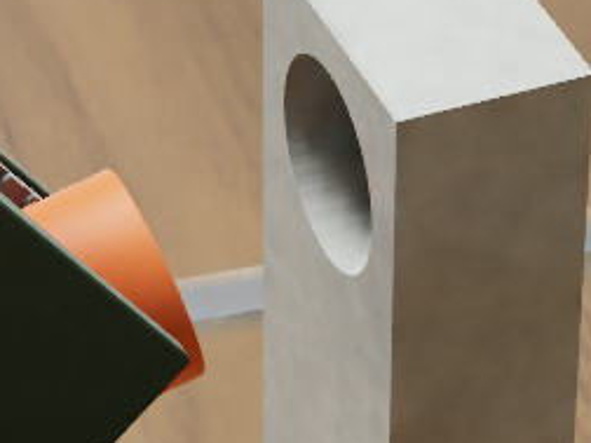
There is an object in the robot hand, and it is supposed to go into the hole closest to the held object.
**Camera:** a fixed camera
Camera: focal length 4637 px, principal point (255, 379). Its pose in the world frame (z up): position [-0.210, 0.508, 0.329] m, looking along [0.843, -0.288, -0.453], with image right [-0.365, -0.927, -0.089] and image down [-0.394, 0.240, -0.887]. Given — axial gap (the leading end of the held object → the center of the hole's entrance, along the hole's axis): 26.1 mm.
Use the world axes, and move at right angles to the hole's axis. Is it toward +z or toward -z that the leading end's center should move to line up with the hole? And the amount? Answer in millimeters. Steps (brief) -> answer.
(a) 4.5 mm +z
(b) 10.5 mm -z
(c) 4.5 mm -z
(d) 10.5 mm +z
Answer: Move toward the bottom of the picture ≈ -7.7 mm, along [-0.44, 0.00, -0.90]
Move away from the viewer ≈ 5.6 mm, along [0.90, 0.00, -0.44]
z: -7.7 × -0.9 + 5.6 × -0.44 = 4.5 mm
So: a

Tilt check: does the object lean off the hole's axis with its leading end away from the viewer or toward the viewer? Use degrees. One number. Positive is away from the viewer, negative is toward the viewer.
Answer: -9

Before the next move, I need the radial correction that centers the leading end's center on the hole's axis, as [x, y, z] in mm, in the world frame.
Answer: [8.4, 0.0, 4.4]

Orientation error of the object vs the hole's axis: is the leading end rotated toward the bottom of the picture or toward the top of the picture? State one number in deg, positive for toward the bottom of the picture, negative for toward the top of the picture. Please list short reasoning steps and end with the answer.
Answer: Leading end at (156, 271)
10 mm back along its center line: (81, 306)
If it were straight, that would be at (78, 291)
The difference has a component of 15.8 px toward the bottom of the picture
At about 8.33 px/mm, that's 15.8 / 8.33 = 1.9 mm
Its tail end leans asin(1.9 / 10) = 11° that way, so its leading end points toward the top of the picture
So: -11

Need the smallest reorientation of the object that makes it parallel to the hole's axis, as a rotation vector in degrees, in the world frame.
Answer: [14, 0, 3]

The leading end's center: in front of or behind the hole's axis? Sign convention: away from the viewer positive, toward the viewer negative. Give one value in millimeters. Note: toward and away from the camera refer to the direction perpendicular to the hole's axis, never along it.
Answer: -5.6

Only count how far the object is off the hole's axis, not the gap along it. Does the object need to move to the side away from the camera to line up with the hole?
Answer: Yes

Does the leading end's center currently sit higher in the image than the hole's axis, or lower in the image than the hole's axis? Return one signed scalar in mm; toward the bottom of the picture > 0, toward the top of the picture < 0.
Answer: +7.7

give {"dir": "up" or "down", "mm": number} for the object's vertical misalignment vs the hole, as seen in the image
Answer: {"dir": "down", "mm": 7.7}

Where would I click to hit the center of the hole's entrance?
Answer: (327, 164)

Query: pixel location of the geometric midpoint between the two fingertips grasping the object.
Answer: (56, 346)

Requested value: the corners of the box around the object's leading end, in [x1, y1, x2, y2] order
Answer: [107, 168, 206, 374]

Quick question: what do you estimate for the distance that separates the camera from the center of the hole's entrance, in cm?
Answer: 57.2 cm

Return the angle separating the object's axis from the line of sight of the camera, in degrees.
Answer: 84 deg

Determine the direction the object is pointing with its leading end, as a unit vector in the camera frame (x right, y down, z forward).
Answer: [0.90, -0.42, 0.12]

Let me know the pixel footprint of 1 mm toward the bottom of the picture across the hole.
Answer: 8.1

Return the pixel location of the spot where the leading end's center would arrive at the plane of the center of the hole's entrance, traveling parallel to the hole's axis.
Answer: (356, 221)
